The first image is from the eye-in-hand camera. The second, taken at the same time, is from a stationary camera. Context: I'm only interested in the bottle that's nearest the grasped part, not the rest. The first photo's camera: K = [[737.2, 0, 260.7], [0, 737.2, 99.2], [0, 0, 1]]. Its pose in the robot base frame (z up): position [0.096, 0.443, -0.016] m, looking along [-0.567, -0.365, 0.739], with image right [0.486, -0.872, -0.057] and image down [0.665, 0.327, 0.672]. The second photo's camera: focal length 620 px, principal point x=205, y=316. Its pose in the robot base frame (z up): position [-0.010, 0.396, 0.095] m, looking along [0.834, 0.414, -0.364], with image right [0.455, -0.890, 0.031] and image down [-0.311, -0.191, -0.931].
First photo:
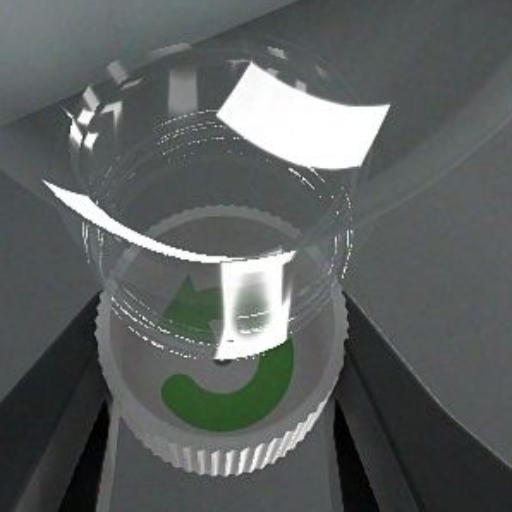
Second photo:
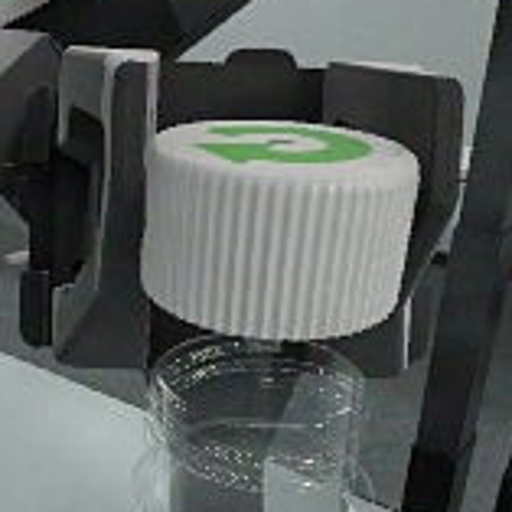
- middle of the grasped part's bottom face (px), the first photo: x=223, y=316
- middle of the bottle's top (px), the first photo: x=219, y=246
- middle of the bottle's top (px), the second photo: x=259, y=371
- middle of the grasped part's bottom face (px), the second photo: x=267, y=279
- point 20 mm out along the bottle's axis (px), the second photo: x=269, y=216
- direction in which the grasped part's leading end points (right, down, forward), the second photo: [-0.04, 0.89, 0.45]
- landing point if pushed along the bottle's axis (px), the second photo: x=262, y=361
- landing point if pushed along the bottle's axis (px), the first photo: x=225, y=270
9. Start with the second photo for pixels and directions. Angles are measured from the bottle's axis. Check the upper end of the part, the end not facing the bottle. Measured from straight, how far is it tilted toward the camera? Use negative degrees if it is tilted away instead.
5°
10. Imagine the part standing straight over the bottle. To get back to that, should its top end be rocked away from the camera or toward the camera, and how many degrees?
Away from the camera, 5 degrees.
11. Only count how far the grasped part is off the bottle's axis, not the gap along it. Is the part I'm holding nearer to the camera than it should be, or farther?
It's farther than it should be.
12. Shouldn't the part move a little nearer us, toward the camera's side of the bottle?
Yes
